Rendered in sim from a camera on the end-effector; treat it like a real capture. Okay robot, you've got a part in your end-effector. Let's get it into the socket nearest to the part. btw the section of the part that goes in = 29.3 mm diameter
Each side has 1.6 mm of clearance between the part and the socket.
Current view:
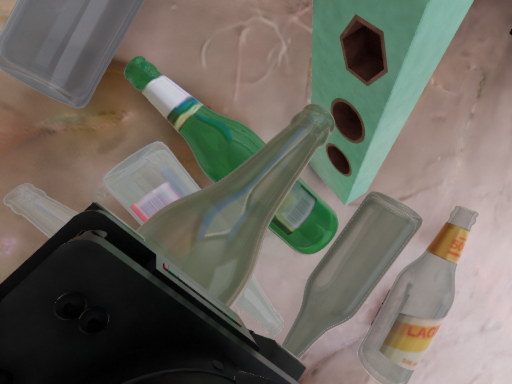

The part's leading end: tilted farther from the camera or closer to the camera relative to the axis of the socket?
farther
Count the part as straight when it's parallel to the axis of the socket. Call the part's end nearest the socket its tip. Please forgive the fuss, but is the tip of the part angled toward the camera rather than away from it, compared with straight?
No
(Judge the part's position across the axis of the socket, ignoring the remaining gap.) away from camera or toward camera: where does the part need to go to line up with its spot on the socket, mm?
away from camera, 6.6 mm
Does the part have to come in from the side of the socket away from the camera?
No
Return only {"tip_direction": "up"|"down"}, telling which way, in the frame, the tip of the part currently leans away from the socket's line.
{"tip_direction": "up"}
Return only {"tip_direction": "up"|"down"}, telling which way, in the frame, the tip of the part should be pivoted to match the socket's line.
{"tip_direction": "down"}
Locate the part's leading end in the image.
(320, 117)
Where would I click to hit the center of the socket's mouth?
(346, 121)
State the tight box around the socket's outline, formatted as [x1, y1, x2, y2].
[332, 101, 362, 140]
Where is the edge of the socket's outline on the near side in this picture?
(357, 115)
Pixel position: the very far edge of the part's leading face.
(312, 124)
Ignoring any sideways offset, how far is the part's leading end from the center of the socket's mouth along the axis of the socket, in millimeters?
19.1 mm
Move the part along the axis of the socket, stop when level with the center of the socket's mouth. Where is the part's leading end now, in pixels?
(342, 104)
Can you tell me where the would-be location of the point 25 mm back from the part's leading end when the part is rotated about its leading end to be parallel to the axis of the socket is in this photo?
(291, 136)
